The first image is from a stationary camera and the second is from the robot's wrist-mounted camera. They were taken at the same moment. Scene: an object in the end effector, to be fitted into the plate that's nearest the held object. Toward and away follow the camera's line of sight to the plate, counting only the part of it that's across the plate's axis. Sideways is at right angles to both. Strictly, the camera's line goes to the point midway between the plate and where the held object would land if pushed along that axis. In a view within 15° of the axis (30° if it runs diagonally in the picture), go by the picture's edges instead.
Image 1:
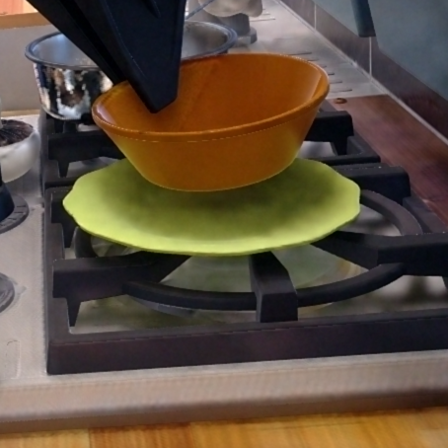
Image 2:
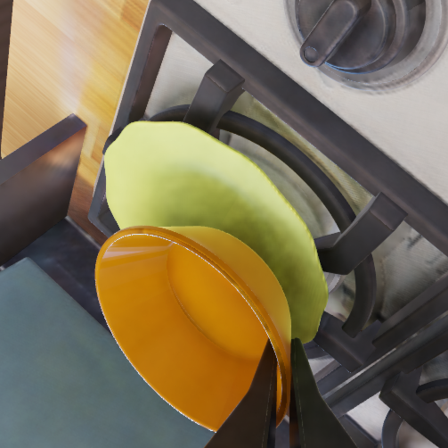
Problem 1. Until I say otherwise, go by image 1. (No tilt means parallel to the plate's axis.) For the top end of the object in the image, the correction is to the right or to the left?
right

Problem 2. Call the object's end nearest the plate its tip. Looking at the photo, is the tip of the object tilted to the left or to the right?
To the right.

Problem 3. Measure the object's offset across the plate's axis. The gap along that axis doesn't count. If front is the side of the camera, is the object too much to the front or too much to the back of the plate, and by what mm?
Too much to the back, 18.2 mm.

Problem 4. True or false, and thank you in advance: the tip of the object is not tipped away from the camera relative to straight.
False

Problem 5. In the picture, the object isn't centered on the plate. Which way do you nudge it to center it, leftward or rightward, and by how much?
Rightward, 0.8 mm
